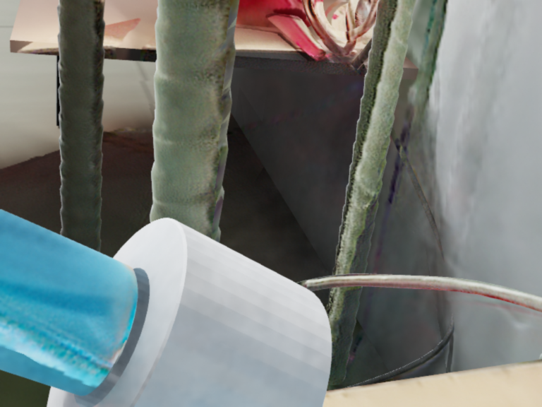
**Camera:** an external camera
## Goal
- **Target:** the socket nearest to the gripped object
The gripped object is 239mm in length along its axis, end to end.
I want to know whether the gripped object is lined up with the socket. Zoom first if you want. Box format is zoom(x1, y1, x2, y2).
zoom(0, 167, 240, 407)
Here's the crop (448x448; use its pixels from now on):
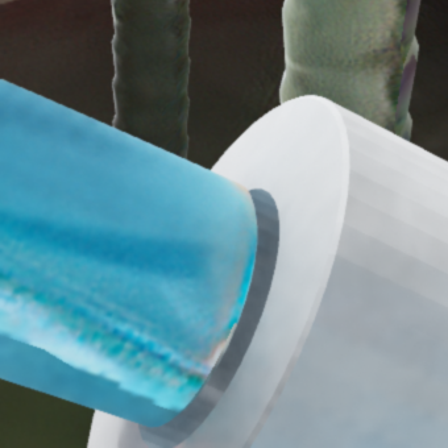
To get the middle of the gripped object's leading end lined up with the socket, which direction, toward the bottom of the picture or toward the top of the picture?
down
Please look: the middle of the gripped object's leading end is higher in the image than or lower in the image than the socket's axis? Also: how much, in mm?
1.2 mm higher
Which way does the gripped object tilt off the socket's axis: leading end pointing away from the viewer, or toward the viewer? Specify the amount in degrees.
1 degree away
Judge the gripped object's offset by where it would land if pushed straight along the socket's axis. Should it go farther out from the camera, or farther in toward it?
Farther in toward the camera, 1.1 mm.
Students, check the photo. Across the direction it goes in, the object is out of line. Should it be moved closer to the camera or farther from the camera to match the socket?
Closer
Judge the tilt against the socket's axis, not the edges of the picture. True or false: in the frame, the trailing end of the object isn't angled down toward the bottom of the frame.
False
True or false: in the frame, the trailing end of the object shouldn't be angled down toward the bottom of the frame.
True
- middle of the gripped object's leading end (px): (200, 303)
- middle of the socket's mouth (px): (206, 315)
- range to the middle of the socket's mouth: 23.3 cm
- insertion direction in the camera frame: [0.79, 0.44, 0.43]
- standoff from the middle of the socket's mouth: 1.2 mm
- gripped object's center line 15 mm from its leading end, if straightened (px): (106, 262)
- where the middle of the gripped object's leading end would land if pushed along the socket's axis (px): (207, 306)
